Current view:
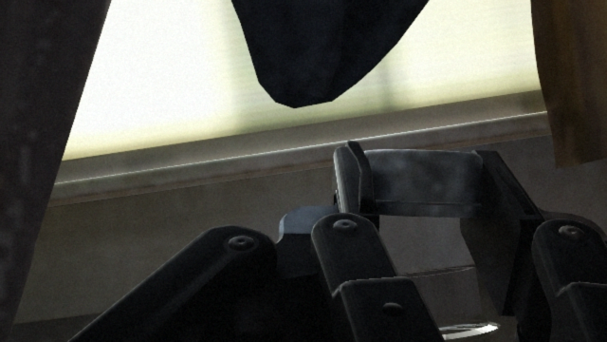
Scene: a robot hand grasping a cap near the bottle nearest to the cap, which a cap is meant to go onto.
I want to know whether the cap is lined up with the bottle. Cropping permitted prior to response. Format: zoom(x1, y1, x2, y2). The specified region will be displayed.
zoom(320, 100, 510, 290)
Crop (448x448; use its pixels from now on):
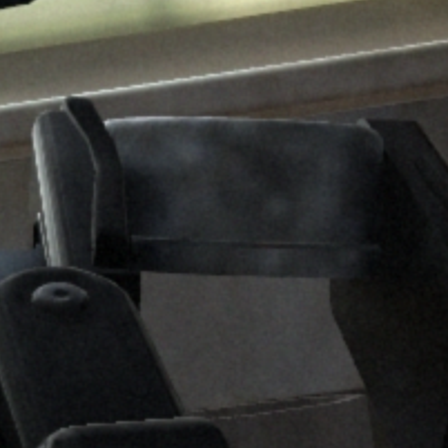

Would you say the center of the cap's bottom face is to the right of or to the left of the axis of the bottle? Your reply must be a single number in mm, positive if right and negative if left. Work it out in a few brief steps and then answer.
Bottom at [230, 270], bottle at [245, 409]
Gap along the axis ≈ 13.5 mm
Pushed straight on, it lands at [250, 410]
Its miss has a component of 4.8 px right
Scale that way ≈ 10.38 px/mm
Offset = 4.8 / 10.38 = 0.5 mm
So: 0.5

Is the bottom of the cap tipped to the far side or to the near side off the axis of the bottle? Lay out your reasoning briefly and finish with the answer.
If it were straight, the cap would be seen about 92° from end-on
It's seen about 88° from end-on
Its back end leans 92 - 88 = 4° to the near side, so its bottom points to the far side
So: Far side

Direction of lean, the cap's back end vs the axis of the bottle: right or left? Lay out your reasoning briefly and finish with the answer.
Bottom at [230, 270]
10 mm back along its center line: [233, 167]
If it were straight, that would be at [216, 168]
The difference has a component of 17.4 px right
At about 10.34 px/mm, that's 17.4 / 10.34 = 1.7 mm
Its back end leans asin(1.7 / 10) = 10° that way, so its bottom points left
So: Right
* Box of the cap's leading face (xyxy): [84, 262, 382, 278]
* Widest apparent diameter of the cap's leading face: 298 px
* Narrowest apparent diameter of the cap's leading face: 12 px
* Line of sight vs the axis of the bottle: 87 degrees
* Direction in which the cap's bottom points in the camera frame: [-0.03, 1.00, -0.02]
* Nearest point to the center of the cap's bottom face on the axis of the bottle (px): [226, 271]
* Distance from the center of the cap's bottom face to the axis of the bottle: 2.6 mm
